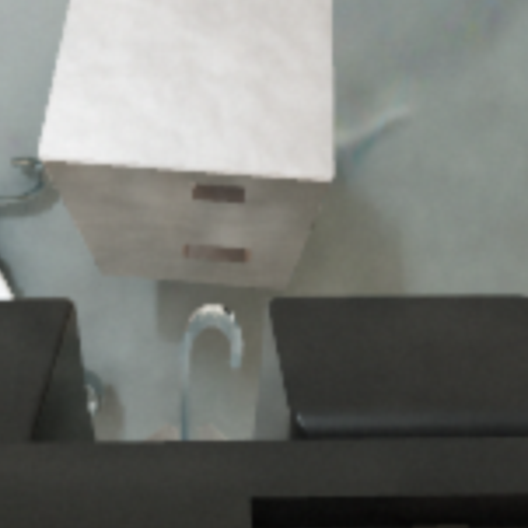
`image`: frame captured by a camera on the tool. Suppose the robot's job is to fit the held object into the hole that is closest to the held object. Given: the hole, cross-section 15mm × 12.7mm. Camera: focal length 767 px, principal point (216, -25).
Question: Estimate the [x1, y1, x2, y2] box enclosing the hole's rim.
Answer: [180, 243, 253, 263]
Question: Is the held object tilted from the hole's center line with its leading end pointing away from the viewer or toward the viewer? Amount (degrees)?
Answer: 10 degrees away
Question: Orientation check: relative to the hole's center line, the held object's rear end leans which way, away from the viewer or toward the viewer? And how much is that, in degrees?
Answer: 10 degrees toward
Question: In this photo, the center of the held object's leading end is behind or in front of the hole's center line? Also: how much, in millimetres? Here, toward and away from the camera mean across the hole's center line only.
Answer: Unclear from this view: somewhere between 1 mm in front and 12 mm behind. A closer look or another angle would help.
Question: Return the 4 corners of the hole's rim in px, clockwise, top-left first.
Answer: (180, 243), (253, 249), (250, 263), (182, 257)
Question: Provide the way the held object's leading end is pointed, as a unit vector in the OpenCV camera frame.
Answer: [-0.01, -0.73, 0.68]
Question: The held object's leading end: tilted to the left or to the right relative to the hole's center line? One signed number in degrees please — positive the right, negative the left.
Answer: -5
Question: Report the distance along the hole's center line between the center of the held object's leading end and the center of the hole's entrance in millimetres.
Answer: 11 mm
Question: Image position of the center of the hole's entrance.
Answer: (216, 253)
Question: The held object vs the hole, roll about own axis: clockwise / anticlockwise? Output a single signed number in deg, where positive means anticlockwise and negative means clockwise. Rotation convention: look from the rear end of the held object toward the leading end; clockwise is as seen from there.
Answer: -1
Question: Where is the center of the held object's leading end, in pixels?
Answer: (212, 310)
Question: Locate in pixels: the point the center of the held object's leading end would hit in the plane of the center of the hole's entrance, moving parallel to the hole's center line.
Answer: (215, 258)
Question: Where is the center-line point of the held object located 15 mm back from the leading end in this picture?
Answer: (212, 388)
